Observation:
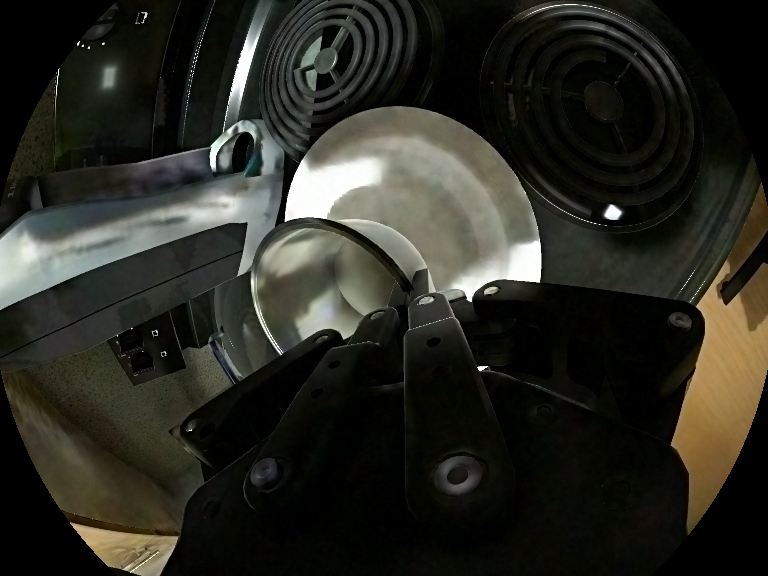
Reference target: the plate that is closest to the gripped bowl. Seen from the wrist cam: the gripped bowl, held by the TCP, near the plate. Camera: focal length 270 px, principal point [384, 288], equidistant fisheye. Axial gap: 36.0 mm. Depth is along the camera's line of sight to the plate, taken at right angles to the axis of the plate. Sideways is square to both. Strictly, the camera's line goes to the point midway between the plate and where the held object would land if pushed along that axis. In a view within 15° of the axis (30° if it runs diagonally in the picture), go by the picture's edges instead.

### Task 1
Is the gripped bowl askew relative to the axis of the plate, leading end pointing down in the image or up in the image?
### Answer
Up

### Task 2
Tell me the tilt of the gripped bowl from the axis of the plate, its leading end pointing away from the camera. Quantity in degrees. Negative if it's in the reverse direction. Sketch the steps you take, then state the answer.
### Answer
Leading end at [376, 278]
50 mm back along its center line: [334, 317]
If it were straight, that would be at [324, 311]
The difference has a component of 5.0 px towards the camera
At about 1.23 px/mm, that's 5.0 / 1.23 = 4.1 mm
Its tail end leans asin(4.1 / 50) = 5° that way, so its leading end points away from the camera
Answer: 5

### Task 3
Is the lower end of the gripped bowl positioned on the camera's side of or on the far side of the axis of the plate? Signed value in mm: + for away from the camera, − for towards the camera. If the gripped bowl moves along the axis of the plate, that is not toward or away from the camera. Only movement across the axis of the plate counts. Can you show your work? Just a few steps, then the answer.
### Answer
Leading end at [376, 278], plate at [379, 260]
Gap along the axis ≈ 36.0 mm
Pushed straight in, it lands at [402, 262]
Its miss has a component of 18.6 px towards the camera
Scale that way ≈ 1.07 px/mm
Offset = 18.6 / 1.07 = 17.4 mm
Answer: -17.4
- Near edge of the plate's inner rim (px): [494, 194]
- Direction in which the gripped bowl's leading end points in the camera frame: [0.41, -0.41, 0.82]
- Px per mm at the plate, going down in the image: 1.3
